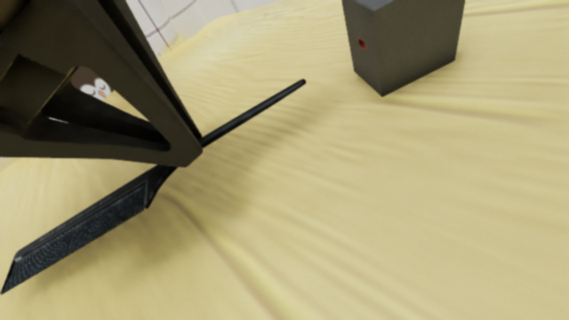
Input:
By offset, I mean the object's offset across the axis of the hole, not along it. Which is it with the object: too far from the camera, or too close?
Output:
Too close to the camera, 3.4 mm.

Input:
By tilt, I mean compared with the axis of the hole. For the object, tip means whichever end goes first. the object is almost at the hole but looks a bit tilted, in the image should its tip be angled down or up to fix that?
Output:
its tip should be angled down.

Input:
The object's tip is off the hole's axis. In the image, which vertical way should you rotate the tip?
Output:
Down

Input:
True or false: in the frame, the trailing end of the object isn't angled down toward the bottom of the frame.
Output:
False

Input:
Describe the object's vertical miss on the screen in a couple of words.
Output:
Too far down

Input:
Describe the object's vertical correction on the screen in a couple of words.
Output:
Move it up

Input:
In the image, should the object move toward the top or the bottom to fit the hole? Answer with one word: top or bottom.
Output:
top
